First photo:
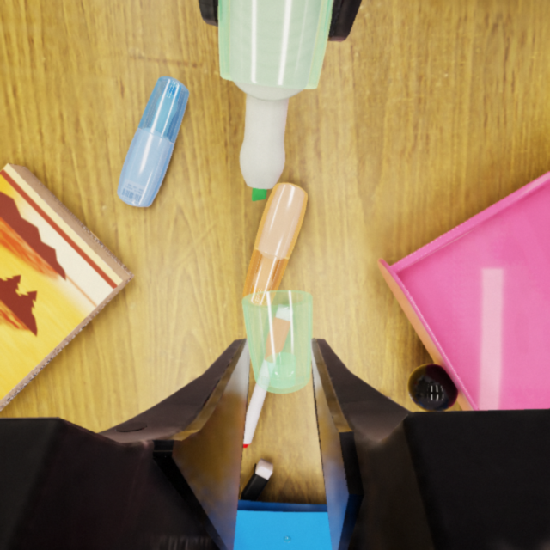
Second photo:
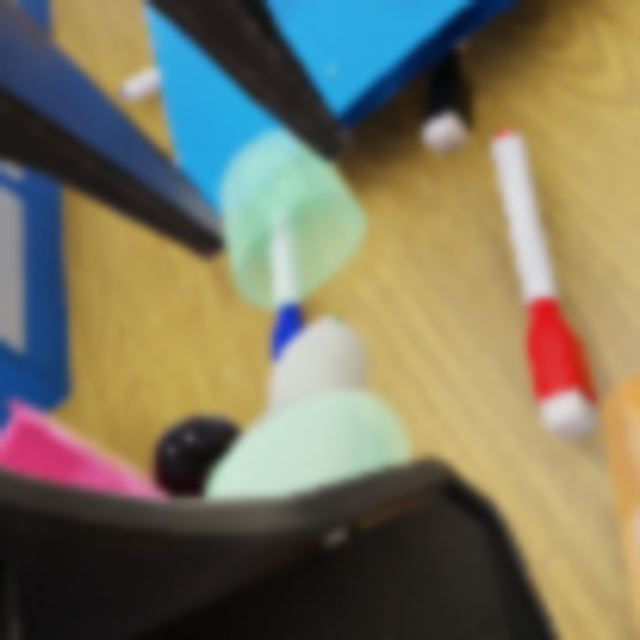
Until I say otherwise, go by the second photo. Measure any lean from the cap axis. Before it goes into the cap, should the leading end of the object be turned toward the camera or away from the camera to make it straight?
toward
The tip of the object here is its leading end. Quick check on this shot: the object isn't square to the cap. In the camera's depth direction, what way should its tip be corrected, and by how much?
Toward the camera, 8°
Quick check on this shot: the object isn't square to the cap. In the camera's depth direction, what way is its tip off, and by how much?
Away from the camera, 8°
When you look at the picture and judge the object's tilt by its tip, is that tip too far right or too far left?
The tip is too far right.
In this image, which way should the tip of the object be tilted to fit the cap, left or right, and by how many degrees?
Left, 14 degrees
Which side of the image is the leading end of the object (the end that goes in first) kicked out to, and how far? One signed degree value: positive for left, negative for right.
-14°
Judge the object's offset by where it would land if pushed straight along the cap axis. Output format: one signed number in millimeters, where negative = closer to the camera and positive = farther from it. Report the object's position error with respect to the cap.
-9
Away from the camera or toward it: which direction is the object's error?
Toward the camera.
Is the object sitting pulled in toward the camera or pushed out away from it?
Pulled in toward the camera, 9 mm.
